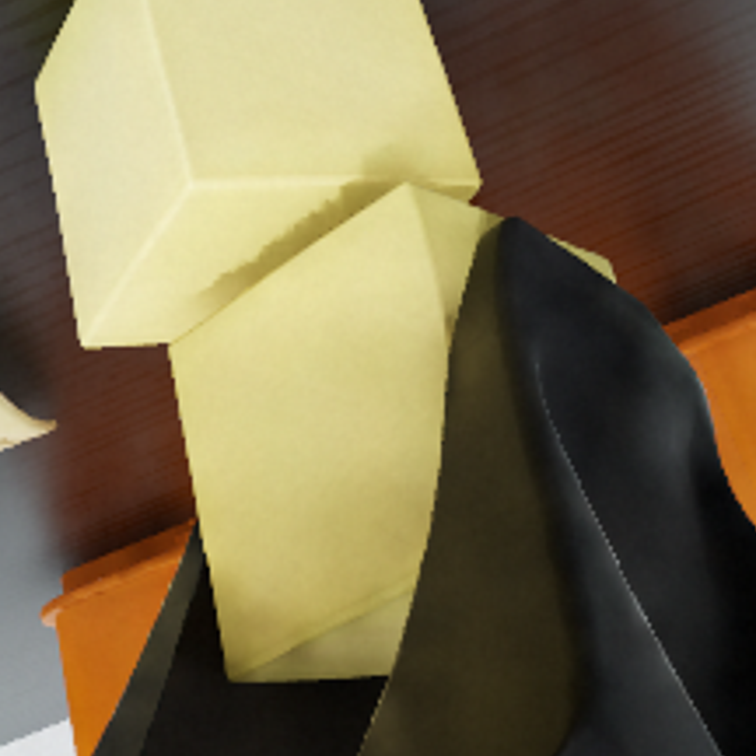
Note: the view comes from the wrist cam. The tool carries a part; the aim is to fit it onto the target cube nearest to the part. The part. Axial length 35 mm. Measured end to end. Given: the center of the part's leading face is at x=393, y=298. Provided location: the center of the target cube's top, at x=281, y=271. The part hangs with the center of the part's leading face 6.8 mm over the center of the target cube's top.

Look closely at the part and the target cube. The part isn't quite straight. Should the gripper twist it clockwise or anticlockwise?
anticlockwise
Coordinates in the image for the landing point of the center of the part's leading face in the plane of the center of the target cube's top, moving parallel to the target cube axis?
x=376, y=243
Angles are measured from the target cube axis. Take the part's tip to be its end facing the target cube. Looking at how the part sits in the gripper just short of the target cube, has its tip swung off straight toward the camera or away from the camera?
Its tip has swung 4° away from the camera.
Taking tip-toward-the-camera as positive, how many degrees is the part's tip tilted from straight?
-4 degrees
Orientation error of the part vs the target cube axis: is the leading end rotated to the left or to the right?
right
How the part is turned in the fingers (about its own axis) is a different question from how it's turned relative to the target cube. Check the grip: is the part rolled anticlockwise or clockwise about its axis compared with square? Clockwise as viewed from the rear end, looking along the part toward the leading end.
clockwise
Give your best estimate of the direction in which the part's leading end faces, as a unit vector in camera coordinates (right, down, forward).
[-0.24, -0.80, 0.56]
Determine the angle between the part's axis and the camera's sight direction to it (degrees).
63 degrees
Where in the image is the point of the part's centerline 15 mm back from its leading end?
x=425, y=429
